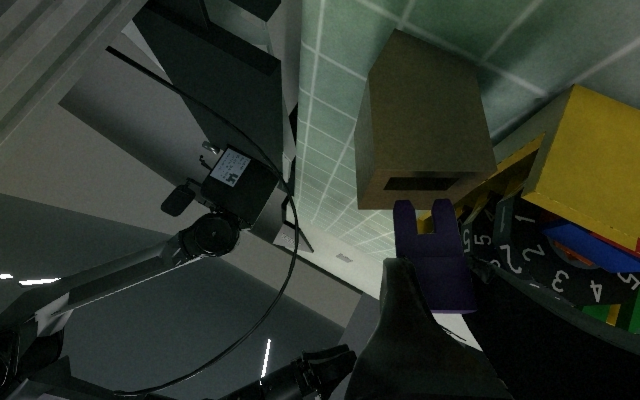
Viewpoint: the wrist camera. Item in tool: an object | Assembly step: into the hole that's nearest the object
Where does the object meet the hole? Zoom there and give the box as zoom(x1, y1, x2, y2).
zoom(340, 140, 530, 330)
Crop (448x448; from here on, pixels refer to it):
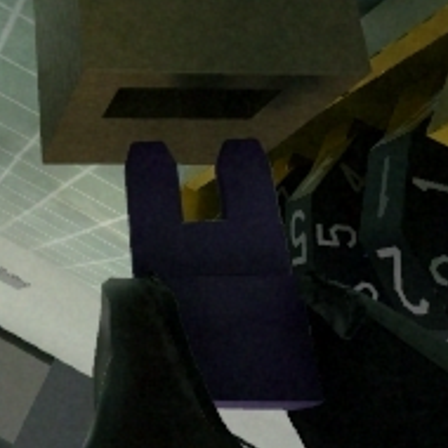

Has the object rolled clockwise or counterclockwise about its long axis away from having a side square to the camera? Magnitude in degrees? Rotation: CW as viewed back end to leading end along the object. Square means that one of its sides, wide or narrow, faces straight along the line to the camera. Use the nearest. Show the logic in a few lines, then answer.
Across its leading end, its midline runs from (128, 144) to (258, 140)
Square to the camera, that would run from (128, 150) to (260, 134)
So it's rolled about 12° clockwise
So: clockwise, 12°

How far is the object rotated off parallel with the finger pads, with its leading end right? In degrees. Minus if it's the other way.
0

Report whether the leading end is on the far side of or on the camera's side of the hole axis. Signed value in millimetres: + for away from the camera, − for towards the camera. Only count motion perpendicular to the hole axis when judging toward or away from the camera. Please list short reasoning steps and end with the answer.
Leading end at (192, 142), hole at (188, 104)
Gap along the axis ≈ 5.2 mm
Pushed straight in, it lands at (189, 116)
Its miss has a component of 12.5 px away from the camera
Scale that way ≈ 1.96 px/mm
Offset = 12.5 / 1.96 = 6.4 mm
So: +6.4

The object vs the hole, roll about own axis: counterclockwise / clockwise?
counterclockwise

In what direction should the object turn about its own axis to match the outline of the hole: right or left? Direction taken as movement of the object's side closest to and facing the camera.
right

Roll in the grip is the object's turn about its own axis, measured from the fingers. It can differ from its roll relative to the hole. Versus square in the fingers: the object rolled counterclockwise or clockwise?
counterclockwise

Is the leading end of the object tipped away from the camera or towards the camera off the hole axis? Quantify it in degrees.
away, 6°

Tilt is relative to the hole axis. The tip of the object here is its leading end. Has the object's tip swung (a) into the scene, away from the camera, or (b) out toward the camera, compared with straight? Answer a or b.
a
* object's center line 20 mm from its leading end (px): (206, 243)
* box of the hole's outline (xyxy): [100, 87, 284, 119]
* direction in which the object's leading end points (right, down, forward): [0.03, -0.90, 0.44]
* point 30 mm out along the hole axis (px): (209, 267)
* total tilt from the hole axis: 6°
